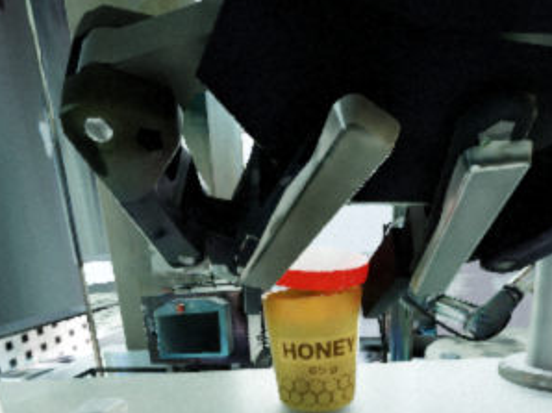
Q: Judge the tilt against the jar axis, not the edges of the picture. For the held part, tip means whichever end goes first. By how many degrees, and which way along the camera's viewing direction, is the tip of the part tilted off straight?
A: 11° away from the camera
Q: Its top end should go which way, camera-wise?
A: Away from the camera.
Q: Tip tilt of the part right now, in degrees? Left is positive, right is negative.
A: +8°
